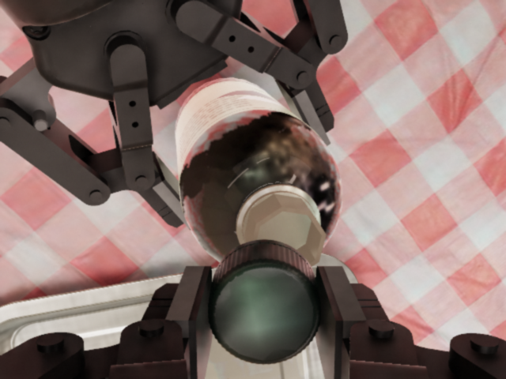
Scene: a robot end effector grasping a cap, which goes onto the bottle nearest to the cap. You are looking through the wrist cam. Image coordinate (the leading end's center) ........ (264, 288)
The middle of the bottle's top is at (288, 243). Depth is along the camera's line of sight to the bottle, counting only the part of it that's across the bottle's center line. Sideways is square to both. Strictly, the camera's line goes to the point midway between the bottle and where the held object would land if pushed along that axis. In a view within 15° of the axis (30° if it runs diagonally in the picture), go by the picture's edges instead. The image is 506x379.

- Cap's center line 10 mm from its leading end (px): (264, 303)
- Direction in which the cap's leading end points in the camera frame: [0.01, -0.22, 0.98]
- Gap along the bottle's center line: 17 mm
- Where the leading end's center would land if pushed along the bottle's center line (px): (255, 264)
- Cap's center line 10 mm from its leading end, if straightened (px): (270, 305)

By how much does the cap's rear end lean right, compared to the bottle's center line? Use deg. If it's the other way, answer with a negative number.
-7

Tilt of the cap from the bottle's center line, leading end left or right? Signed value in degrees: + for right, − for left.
7

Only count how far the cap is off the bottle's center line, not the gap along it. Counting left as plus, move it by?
-12 mm

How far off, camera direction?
2 mm too far from the camera.

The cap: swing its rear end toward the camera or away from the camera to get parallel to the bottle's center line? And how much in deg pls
Away, 8°

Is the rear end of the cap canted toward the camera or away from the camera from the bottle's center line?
Toward
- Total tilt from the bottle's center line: 10°
